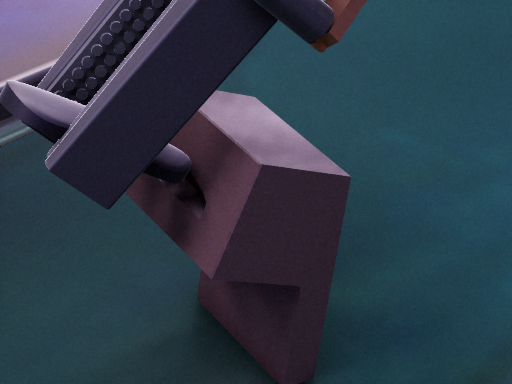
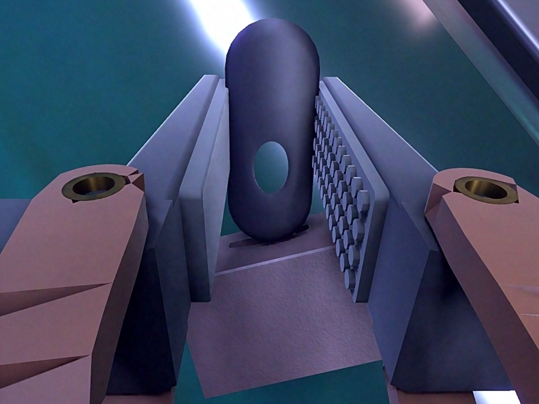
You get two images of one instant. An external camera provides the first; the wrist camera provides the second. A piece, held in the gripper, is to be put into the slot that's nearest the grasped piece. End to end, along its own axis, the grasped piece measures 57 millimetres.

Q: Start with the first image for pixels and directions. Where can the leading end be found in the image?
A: (185,166)

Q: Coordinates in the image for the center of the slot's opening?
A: (182,183)

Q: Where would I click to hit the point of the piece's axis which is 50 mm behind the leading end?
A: (27,101)

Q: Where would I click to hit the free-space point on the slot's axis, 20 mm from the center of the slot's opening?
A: (124,176)

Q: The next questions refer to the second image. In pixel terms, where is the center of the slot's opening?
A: (268,237)

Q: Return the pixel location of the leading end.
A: (269,239)

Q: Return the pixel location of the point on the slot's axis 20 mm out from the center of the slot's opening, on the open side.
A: (252,172)

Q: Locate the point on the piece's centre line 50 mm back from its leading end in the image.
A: (272,50)

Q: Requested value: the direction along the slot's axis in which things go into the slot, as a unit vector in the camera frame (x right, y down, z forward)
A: [0.24, 0.95, 0.19]

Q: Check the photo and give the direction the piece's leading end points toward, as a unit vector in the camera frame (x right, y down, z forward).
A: [-0.02, 0.95, 0.32]

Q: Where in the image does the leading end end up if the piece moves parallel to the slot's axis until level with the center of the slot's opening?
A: (270,242)

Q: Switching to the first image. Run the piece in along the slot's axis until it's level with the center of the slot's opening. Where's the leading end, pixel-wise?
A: (188,166)

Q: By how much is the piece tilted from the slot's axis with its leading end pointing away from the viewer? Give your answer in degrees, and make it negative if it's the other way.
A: -10.3

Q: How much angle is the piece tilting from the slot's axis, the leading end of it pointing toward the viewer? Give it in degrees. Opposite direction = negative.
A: 10.3

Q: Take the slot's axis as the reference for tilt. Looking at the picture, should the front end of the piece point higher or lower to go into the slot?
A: higher

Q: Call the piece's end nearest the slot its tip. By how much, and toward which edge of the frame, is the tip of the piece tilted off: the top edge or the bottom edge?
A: 13.0° toward the bottom edge
